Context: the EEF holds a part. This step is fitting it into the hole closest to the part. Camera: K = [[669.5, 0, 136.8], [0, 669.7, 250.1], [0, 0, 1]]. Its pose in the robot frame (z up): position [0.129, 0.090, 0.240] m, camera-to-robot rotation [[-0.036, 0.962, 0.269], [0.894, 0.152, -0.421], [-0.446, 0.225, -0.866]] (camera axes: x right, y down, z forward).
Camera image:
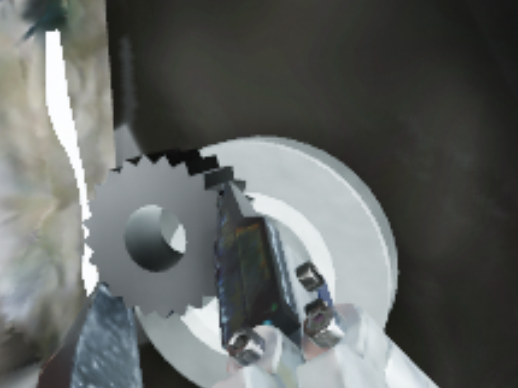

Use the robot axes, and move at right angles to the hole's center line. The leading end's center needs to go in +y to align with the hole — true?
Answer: Yes
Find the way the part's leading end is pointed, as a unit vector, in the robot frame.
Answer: [0.02, -0.01, -1.00]
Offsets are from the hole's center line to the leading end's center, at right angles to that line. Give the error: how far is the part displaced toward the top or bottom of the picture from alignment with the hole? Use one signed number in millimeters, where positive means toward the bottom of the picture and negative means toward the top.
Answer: -23.9 mm
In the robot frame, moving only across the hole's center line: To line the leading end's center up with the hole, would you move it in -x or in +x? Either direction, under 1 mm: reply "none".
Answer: +x
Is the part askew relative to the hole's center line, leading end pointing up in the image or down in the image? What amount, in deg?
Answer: Down, 1°
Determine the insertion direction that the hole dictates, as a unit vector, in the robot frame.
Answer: [0.00, 0.00, -1.00]
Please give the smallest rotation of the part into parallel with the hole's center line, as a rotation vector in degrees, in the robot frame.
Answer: [0, 1, 0]
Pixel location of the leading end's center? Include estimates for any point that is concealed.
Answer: x=187, y=223
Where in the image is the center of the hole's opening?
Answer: x=245, y=278
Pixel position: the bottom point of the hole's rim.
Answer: x=243, y=344
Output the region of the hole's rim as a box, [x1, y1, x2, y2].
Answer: [181, 210, 316, 345]
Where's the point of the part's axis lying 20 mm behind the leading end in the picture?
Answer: x=155, y=238
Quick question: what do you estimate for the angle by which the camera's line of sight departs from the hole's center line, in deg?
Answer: 24°
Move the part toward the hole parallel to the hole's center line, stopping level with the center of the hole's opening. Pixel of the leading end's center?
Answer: x=231, y=201
